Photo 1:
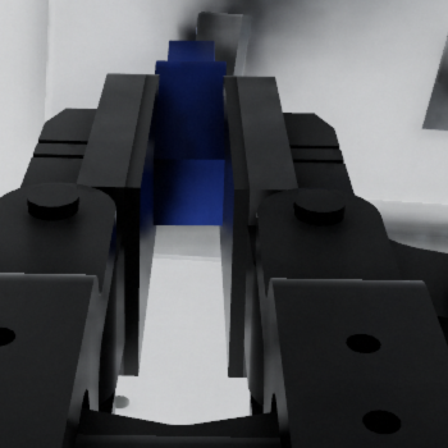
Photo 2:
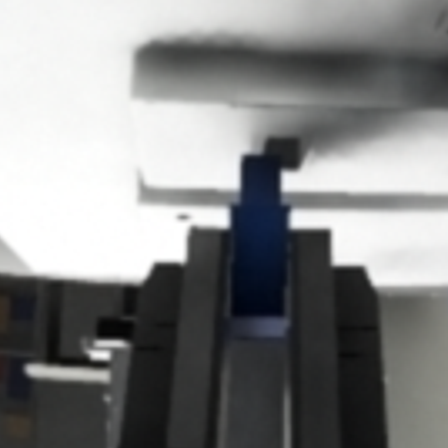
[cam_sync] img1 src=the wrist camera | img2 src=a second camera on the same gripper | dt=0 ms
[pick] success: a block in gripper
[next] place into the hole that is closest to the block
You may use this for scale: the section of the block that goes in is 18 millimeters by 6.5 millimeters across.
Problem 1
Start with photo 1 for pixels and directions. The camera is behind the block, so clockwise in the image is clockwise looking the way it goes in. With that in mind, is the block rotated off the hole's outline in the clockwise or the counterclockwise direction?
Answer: It's rotated off in the counterclockwise direction.

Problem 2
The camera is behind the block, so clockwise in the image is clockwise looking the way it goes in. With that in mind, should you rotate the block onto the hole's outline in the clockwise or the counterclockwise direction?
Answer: Rotate it in the clockwise direction.

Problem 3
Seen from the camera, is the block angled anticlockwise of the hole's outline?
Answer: Yes

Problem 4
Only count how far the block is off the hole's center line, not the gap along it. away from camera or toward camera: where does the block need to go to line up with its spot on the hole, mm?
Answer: toward camera, 2.3 mm

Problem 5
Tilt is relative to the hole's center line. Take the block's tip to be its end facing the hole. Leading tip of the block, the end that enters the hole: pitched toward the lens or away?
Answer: Away

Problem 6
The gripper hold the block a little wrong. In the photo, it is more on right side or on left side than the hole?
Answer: Left side

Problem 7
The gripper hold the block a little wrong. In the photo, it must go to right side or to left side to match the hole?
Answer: Right side
